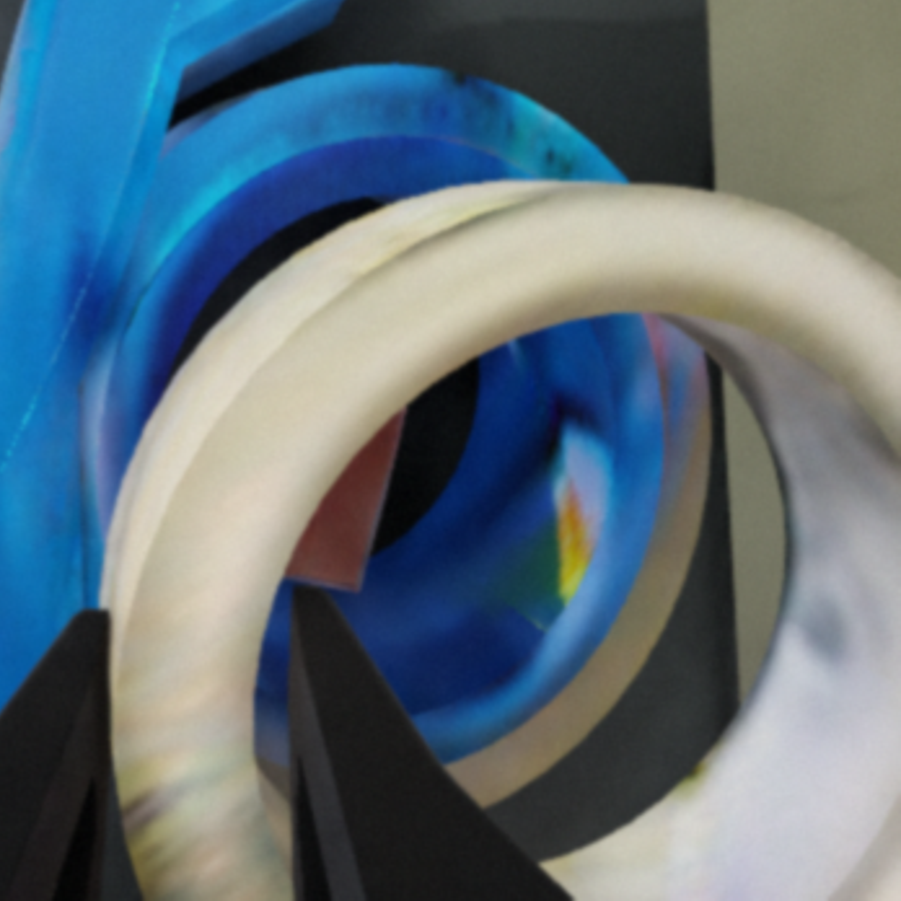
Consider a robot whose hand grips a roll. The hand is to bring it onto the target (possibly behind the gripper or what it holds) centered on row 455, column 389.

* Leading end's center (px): [517, 583]
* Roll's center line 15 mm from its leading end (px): [584, 637]
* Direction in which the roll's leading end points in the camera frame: [-0.24, -0.09, 0.97]
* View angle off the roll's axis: 35.0°
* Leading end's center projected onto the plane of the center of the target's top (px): [450, 533]
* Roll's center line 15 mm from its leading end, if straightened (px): [573, 626]
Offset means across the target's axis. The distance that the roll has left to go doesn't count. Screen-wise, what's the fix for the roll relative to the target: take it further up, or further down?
Take it further up on the screen.
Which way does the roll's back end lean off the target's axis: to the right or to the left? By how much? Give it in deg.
5.3° right
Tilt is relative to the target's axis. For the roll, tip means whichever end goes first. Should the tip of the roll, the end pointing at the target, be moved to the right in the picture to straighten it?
Yes
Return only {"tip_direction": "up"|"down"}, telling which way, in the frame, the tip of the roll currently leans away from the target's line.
{"tip_direction": "up"}
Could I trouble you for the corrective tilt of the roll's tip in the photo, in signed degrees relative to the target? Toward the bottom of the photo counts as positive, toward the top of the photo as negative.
+5.2°
